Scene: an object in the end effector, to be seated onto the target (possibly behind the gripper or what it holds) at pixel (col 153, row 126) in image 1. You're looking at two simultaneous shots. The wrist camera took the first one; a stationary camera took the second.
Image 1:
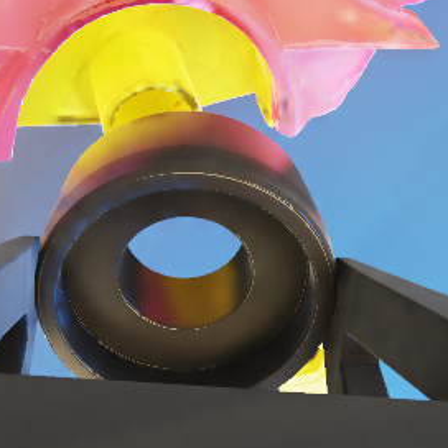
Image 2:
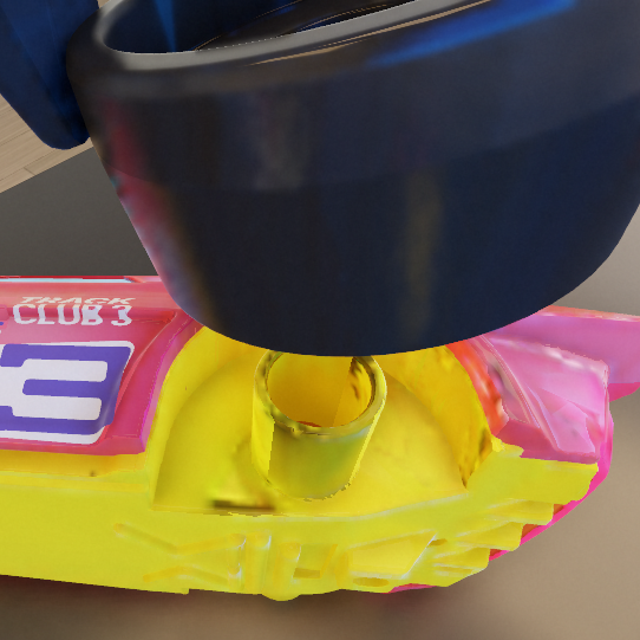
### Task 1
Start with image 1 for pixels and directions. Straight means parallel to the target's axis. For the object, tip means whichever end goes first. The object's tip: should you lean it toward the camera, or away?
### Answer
toward
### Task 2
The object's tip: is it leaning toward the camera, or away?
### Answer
away
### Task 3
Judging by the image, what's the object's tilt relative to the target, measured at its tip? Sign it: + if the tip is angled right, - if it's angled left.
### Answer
8°
